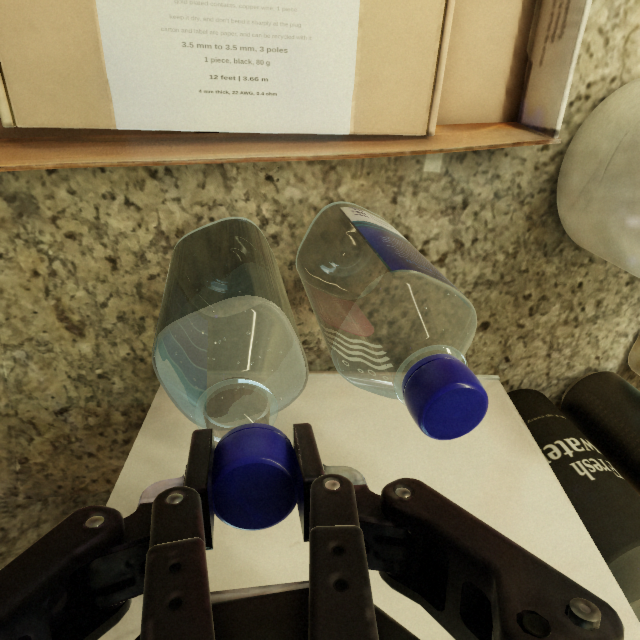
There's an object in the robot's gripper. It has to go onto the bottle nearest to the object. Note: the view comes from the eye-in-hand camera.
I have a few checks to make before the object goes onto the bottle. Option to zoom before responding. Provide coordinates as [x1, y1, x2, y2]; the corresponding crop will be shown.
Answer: [160, 410, 300, 550]
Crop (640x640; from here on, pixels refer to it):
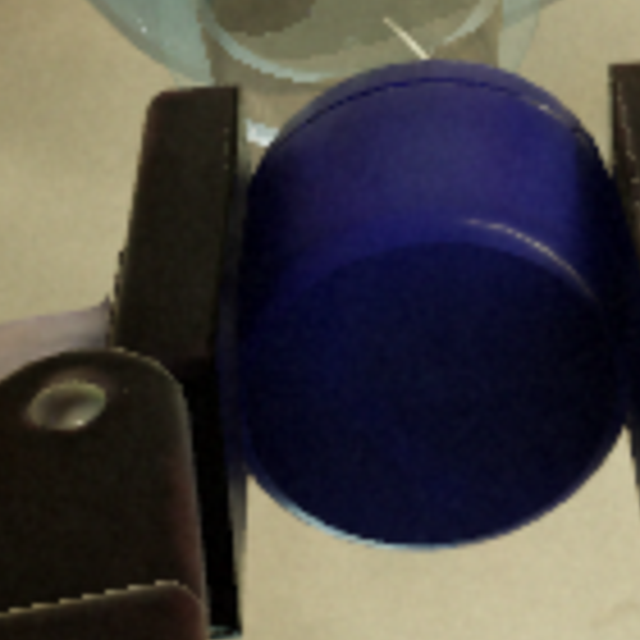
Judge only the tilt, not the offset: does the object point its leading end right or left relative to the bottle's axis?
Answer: Right
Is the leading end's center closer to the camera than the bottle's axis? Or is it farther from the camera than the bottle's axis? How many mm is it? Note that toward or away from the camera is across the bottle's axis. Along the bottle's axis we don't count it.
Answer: 0 mm
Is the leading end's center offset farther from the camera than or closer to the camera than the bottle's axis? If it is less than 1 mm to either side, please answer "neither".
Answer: neither
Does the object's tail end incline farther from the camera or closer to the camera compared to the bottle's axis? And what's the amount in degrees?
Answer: Closer, 10°
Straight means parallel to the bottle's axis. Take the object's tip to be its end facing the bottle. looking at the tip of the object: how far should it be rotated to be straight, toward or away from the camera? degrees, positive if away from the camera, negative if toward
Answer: -10°
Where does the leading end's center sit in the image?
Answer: (430, 211)
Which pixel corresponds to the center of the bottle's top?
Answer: (363, 162)
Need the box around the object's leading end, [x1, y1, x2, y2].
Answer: [245, 52, 610, 362]
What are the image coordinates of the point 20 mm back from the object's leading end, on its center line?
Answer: (433, 381)
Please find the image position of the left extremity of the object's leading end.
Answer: (244, 230)
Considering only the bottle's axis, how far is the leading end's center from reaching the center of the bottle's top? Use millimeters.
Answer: 6 mm
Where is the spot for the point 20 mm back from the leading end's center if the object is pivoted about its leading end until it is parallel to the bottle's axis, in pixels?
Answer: (451, 417)
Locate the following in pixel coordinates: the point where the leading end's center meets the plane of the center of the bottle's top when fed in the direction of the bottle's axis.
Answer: (424, 156)
